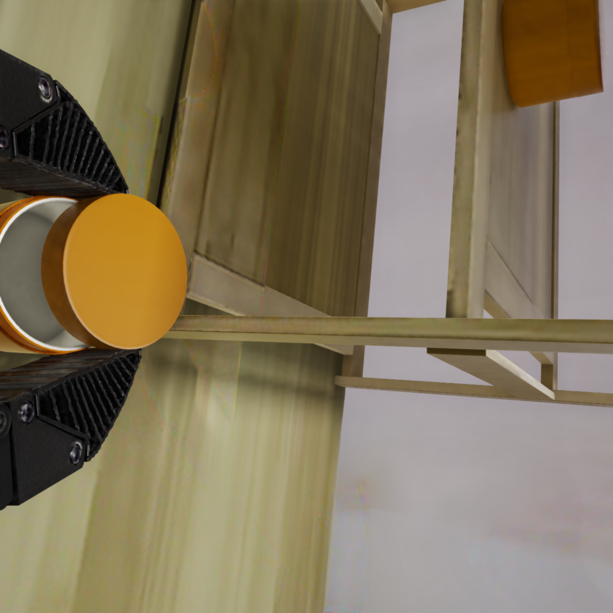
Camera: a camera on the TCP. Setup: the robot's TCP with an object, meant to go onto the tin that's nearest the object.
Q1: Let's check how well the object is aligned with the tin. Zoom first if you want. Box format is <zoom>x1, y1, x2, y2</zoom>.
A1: <zoom>0, 120, 260, 380</zoom>
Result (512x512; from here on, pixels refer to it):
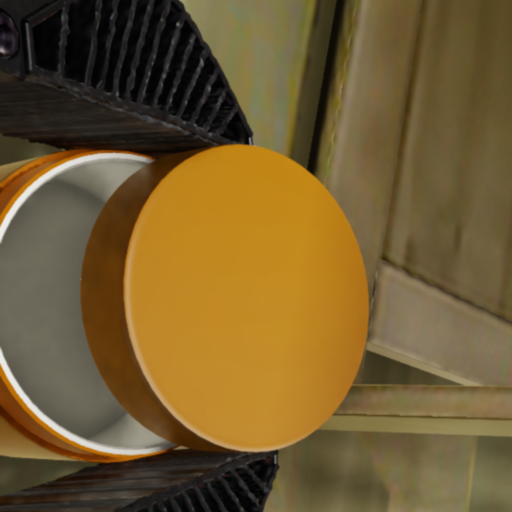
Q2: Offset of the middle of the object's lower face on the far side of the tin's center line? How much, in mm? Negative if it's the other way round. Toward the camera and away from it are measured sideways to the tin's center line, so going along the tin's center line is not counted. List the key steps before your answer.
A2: Leading end at (219,301), tin at (137,304)
Gap along the axis ≈ 1.6 mm
Pushed straight on, it lands at (213,302)
Its miss has a component of 74.9 px to the far side
Scale that way ≈ 5.06 px/mm
Offset = 74.9 / 5.06 = 14.8 mm
Answer: 14.8
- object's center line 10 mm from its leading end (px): (258,299)
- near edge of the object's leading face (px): (80,313)
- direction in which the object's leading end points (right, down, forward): [-0.86, 0.01, 0.52]
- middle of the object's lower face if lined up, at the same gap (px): (144,304)
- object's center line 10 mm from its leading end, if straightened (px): (258,298)
